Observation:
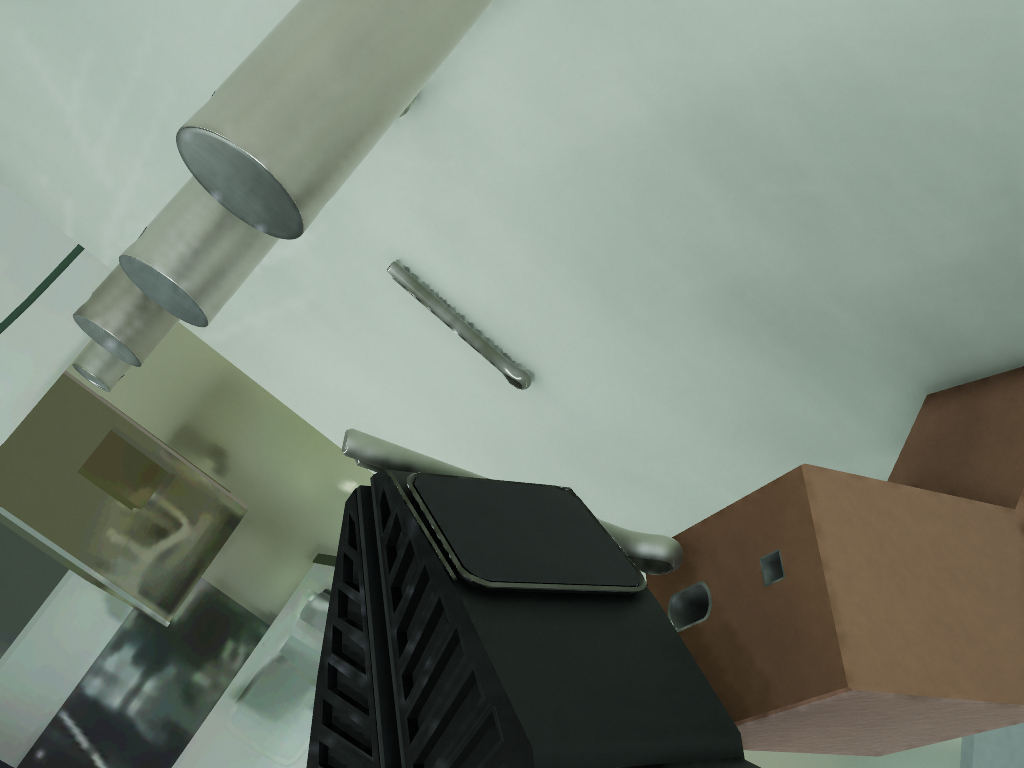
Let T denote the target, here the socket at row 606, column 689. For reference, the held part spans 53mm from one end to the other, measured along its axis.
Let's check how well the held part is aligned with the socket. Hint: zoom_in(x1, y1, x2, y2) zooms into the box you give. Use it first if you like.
zoom_in(570, 450, 780, 660)
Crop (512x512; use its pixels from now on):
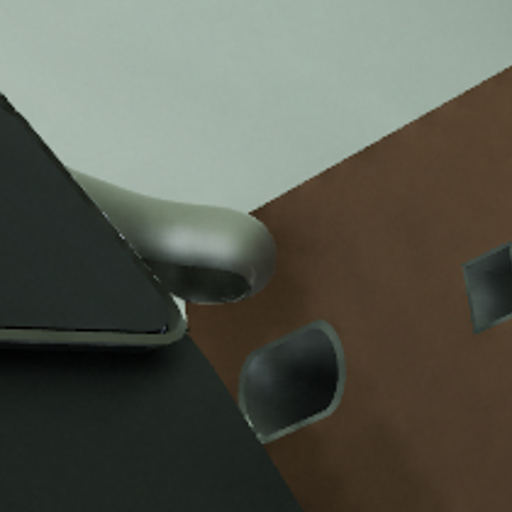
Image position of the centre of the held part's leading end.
(261, 274)
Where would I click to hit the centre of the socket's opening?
(290, 382)
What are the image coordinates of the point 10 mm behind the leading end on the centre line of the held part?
(126, 225)
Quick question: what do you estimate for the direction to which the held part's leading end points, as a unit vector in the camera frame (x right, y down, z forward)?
[0.85, 0.35, 0.40]
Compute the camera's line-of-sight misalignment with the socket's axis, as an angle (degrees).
52°
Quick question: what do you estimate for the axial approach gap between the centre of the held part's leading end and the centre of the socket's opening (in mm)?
4.9 mm
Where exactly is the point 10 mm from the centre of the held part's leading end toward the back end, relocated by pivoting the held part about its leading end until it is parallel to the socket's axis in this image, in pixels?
(123, 253)
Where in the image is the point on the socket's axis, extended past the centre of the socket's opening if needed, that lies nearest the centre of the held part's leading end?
(224, 374)
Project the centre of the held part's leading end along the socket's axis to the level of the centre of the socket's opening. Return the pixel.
(327, 283)
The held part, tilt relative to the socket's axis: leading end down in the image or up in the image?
Down
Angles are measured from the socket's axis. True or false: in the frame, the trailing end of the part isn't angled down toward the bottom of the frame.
True
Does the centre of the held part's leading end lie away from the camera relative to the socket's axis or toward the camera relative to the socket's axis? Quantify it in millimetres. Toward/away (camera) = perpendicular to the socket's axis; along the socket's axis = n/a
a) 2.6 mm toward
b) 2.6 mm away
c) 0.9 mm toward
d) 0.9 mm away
a
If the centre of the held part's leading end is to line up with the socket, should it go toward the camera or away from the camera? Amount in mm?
Away, 2.6 mm
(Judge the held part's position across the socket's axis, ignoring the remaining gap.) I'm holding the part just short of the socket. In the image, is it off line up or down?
up
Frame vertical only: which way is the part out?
Toward the top
